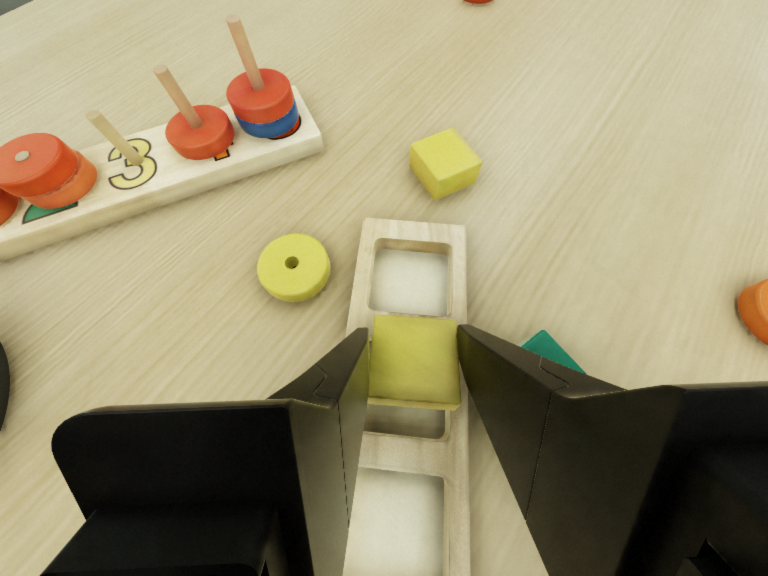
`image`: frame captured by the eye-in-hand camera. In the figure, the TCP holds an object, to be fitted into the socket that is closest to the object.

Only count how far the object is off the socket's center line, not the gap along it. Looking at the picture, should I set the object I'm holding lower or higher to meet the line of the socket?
lower
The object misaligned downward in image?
No
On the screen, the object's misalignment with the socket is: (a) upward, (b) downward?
(a) upward
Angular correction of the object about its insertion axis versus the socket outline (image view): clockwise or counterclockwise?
clockwise
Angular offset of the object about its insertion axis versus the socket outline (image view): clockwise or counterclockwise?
counterclockwise
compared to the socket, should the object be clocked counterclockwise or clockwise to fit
clockwise
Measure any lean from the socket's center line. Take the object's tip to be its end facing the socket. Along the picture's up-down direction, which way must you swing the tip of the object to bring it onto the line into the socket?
Upward
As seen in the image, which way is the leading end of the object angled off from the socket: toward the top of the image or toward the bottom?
bottom
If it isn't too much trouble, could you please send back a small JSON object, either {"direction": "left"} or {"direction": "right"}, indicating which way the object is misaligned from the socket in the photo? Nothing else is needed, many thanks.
{"direction": "right"}
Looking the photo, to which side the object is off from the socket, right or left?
Right
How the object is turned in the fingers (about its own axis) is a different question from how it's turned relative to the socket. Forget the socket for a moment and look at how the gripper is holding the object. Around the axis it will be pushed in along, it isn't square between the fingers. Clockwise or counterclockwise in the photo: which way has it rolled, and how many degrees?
clockwise, 6 degrees
